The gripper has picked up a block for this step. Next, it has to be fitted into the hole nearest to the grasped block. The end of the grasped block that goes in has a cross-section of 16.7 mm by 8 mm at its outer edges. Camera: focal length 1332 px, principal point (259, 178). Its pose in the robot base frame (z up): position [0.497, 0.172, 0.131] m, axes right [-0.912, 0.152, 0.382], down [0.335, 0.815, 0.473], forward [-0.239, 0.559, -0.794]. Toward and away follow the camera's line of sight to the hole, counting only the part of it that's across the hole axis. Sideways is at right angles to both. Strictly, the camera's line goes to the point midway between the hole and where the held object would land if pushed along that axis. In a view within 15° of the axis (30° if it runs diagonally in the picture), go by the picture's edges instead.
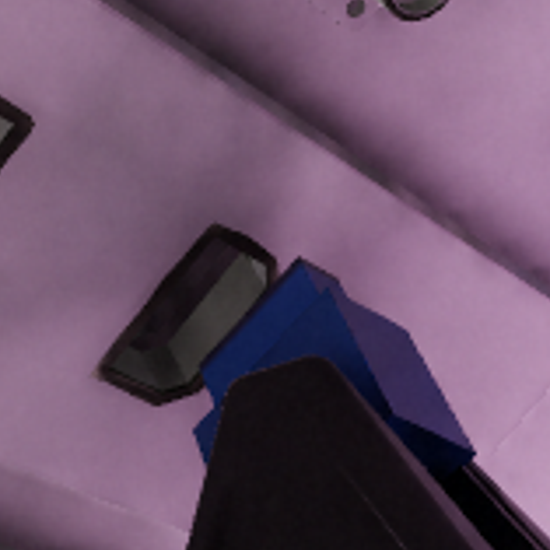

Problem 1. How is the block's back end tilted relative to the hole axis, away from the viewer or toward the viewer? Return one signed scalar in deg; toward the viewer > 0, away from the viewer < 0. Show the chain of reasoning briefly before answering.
If it were straight, the block would be seen about 43° from end-on
It's seen about 46° from end-on
Its back end leans 46 - 43 = 3° away from the viewer, so its leading end points toward the viewer
Answer: -3
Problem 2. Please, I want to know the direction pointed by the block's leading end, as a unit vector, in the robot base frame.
[-0.10, -0.08, -0.99]
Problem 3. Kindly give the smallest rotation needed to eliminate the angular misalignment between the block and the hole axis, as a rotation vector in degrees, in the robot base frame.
[4, -6, 0]
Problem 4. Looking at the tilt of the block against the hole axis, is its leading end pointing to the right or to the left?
right
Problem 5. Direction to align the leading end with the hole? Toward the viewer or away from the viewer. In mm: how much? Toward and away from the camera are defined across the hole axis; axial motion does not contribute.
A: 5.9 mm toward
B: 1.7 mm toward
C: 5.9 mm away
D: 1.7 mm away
D
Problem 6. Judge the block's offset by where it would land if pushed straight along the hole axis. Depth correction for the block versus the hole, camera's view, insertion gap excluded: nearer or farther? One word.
farther
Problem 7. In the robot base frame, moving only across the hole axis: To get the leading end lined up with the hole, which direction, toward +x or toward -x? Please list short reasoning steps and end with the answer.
Move to the right ≈ -7.0 mm, along [-0.96, -0.28, 0.00]
Move away from the viewer ≈ 1.7 mm, along [-0.28, 0.96, 0.00]
x: -7.0 × -0.96 + 1.7 × -0.28 = 6.2 mm
Answer: +x
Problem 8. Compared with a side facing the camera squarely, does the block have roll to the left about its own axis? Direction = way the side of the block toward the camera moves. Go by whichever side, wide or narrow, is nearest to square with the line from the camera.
yes
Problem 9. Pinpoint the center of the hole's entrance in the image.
(195, 321)
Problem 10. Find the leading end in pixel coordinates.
(273, 324)
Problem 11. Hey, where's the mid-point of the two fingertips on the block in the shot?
(326, 392)
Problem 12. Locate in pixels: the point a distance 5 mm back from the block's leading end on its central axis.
(288, 355)
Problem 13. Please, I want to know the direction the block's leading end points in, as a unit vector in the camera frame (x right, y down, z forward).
[-0.29, -0.57, 0.77]
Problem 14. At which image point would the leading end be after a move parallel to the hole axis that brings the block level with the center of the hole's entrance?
(241, 277)
